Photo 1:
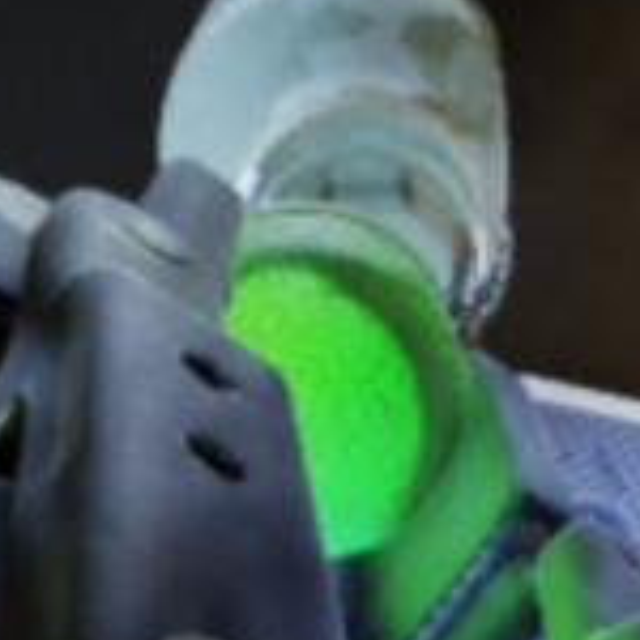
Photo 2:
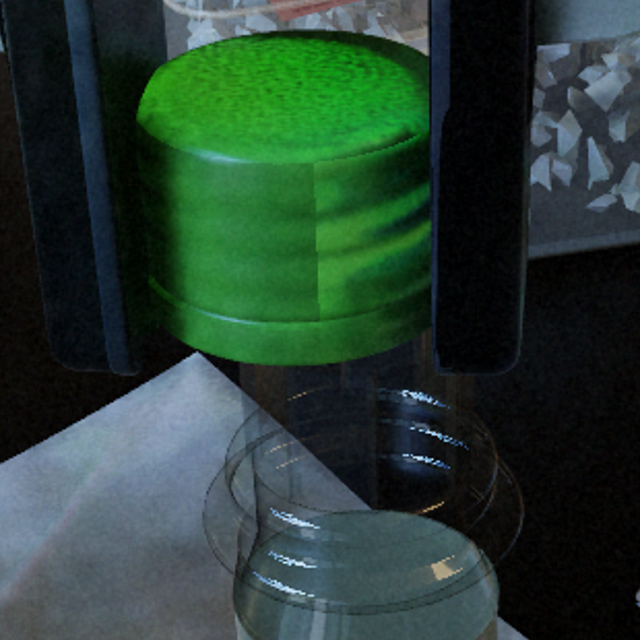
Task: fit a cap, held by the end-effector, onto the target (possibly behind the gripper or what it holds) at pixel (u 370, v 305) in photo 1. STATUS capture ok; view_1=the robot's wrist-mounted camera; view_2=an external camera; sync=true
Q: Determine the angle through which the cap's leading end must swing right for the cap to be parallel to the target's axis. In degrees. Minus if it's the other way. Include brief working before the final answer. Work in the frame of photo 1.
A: Leading end at [301, 348]
10 mm back along its center line: [303, 384]
If it were straight, that would be at [301, 385]
The difference has a component of 1.6 px right
At about 12.56 px/mm, that's 1.6 / 12.56 = 0.1 mm
Its tail end leans asin(0.1 / 10) = 1° that way, so its leading end points left
So: 1
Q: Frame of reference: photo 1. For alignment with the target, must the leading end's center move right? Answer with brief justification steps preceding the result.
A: Leading end at [301, 348], target at [370, 305]
Gap along the axis ≈ 5.7 mm
Pushed straight on, it lands at [301, 329]
Its miss has a component of 70.7 px left
Scale that way ≈ 11.38 px/mm
Offset = 70.7 / 11.38 = 6.2 mm
So: Yes
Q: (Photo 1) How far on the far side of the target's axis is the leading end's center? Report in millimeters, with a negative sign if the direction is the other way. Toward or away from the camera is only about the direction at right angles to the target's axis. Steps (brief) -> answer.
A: Photo 1: leading end at [301, 348], target at [370, 305]
Photo 2: leading end at [301, 286], target at [355, 314]
Let g be the gap along the axis, d the offset away from photo 1's camera, and s the offset to the right in photo 1
s ≈ -6.2 mm
In photo 1 it looks 2.9 mm out along the axis: 0.27 g + 0.96 d + 0.07 s = 2.9
In photo 2 it looks 2.5 mm out along the axis: 0.86 g - 0.43 d + 0.27 s = 2.5
Solving: g = 5.8 mm, d = 1.8 mm
So: 1.8
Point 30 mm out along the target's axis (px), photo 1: [386, 417]
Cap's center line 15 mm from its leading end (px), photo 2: [294, 117]
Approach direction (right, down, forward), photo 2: [0.06, 0.81, 0.58]
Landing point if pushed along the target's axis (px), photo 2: [305, 345]
